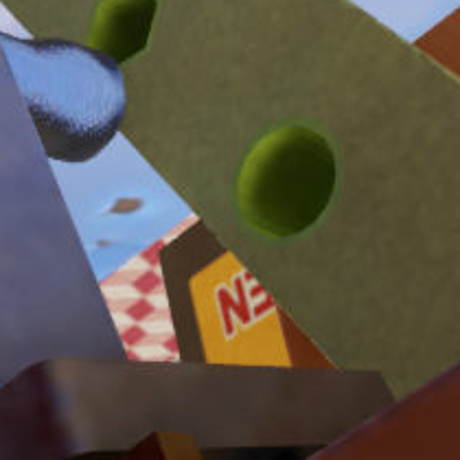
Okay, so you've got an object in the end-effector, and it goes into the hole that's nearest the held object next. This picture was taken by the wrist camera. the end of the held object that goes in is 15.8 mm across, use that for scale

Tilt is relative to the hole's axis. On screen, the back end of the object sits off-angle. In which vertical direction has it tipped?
Down

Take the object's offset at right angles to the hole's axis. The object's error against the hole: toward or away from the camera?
Away

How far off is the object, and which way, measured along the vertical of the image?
2.6 mm toward the bottom

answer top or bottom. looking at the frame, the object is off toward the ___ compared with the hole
bottom
